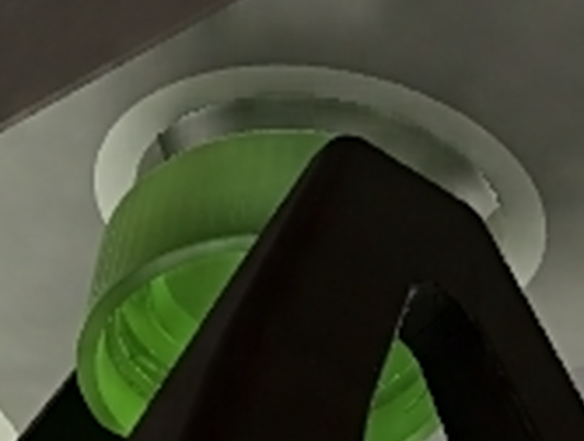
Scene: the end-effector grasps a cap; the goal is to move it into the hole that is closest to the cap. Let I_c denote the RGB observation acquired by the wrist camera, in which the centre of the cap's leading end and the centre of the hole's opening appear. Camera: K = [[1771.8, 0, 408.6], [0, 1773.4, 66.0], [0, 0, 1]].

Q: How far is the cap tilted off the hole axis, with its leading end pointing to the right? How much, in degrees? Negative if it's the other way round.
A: -8

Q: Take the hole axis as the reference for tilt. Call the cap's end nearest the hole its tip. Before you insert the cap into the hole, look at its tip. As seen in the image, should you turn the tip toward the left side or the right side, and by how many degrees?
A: The right side, 8 degrees

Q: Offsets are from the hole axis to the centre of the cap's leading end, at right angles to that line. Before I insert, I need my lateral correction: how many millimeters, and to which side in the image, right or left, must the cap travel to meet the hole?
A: 2.2 mm, right

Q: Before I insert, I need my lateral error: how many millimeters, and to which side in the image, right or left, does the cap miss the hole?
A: 2.2 mm, left

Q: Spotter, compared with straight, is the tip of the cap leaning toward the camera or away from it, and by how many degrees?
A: Away from the camera, 9°

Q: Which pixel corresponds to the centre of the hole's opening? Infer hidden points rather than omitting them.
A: (317, 217)

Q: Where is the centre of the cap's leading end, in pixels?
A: (282, 252)

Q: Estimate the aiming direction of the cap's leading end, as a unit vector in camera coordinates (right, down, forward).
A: [-0.02, -0.65, 0.76]

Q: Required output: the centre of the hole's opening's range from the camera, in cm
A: 15.1 cm

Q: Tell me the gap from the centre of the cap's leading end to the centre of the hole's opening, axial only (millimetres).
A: 4.0

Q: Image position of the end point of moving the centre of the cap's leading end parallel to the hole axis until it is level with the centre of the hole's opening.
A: (291, 213)

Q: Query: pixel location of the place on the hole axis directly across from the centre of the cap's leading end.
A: (308, 256)
